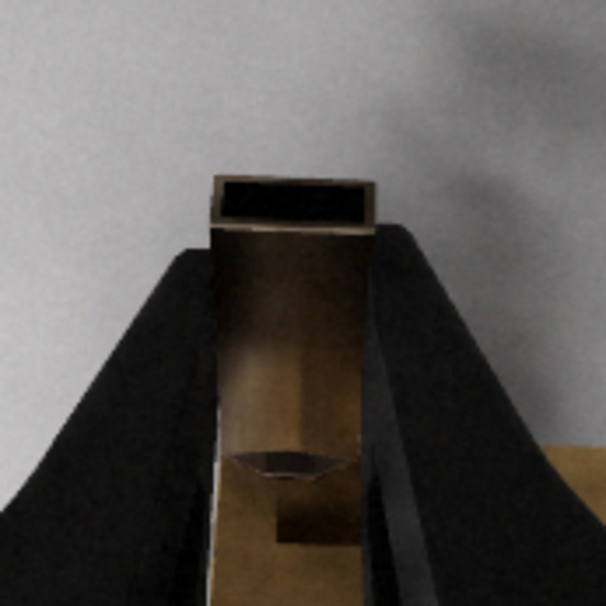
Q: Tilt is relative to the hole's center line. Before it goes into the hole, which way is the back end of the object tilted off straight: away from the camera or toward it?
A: The back end is tilted 9° toward the camera.

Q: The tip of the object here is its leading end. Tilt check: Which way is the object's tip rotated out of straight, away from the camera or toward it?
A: The tip is rotated 9° away from the camera.

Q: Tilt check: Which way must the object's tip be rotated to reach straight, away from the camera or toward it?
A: The tip must be rotated 9° toward the camera.

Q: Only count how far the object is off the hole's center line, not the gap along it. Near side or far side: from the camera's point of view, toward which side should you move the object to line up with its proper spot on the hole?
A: Near side

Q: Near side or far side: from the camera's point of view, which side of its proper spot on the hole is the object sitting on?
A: Far side

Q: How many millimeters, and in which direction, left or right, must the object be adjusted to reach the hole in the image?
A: 5.6 mm, right

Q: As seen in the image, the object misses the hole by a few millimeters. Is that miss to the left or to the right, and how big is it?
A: To the left, 5.6 mm
